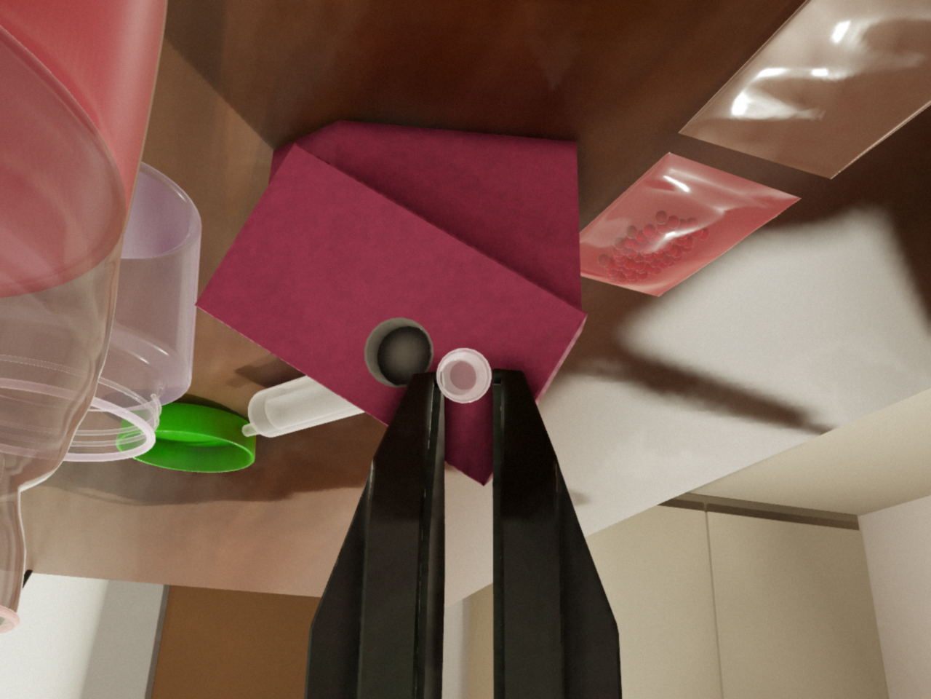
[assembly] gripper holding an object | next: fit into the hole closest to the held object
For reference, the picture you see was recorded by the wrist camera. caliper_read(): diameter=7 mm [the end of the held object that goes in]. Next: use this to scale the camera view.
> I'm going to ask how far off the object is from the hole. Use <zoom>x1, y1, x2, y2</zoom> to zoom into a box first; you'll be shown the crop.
<zoom>320, 180, 640, 500</zoom>
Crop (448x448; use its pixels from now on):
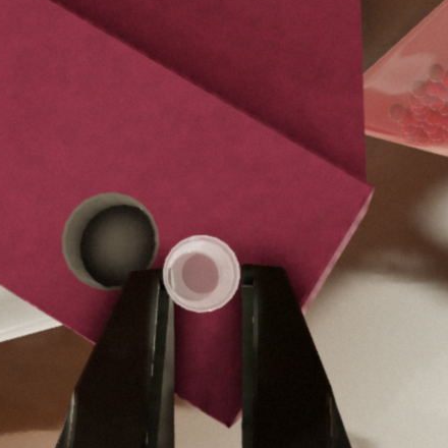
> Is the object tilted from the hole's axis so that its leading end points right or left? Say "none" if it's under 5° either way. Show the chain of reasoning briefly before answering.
Leading end at (194, 276)
10 mm back along its center line: (199, 274)
If it were straight, that would be at (184, 271)
The difference has a component of 15.0 px right
At about 8.93 px/mm, that's 15.0 / 8.93 = 1.7 mm
Its tail end leans asin(1.7 / 10) = 10° that way, so its leading end points left
Answer: Left
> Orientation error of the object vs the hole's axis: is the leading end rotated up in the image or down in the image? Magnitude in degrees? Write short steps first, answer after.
Leading end at (194, 276)
10 mm back along its center line: (199, 274)
If it were straight, that would be at (184, 271)
The difference has a component of 3.2 px down in the image
At about 8.97 px/mm, that's 3.2 / 8.97 = 0.4 mm
Its tail end leans asin(0.4 / 10) = 2° that way, so its leading end points up in the image
Answer: Up, 2°
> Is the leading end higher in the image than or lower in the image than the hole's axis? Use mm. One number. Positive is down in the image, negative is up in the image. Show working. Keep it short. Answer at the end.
Leading end at (194, 276), hole at (110, 241)
Gap along the axis ≈ 1.6 mm
Pushed straight in, it lands at (195, 277)
Its miss has a component of 36.4 px down in the image
Scale that way ≈ 8.2 px/mm
Offset = 36.4 / 8.2 = 4.4 mm
Answer: +4.4
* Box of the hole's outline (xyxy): [65, 196, 154, 286]
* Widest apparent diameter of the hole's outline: 92 px
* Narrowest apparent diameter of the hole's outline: 89 px
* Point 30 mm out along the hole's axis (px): (55, 214)
